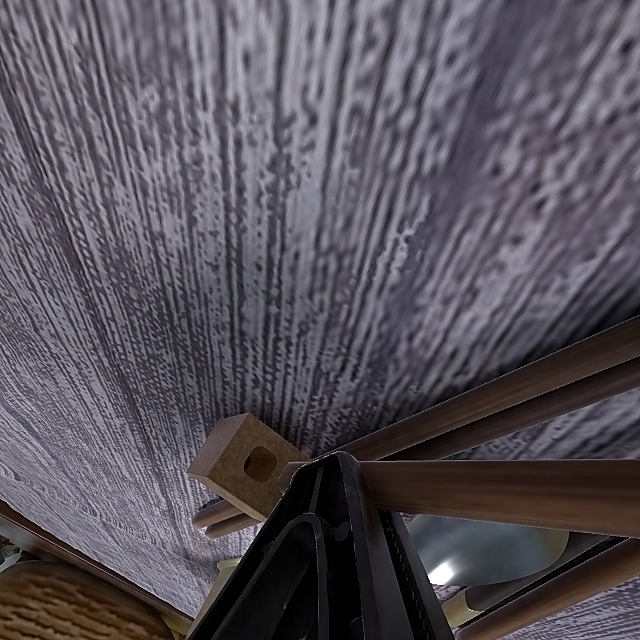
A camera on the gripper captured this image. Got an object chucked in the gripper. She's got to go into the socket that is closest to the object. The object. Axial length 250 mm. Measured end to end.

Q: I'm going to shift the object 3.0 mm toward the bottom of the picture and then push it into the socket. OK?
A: Not yet. That move goes the wrong way. Tilt the object's back end 3 degrees toward the bottom of the picture and 11 degrees nearer to the camera, pivoting on its leading end. Shift the object 3.0 mm toward the top of the picture. Then slide it straight in.

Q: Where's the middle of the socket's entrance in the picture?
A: (260, 464)

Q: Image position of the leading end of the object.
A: (290, 480)

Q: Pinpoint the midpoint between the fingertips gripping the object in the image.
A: (343, 476)

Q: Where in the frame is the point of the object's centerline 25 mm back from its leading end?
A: (373, 485)

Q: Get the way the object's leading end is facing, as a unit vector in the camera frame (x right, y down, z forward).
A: [-0.66, 0.27, 0.71]

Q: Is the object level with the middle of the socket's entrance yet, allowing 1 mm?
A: no

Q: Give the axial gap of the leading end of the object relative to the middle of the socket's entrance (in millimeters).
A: 20.9

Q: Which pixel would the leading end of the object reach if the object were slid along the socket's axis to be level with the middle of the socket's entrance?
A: (258, 475)
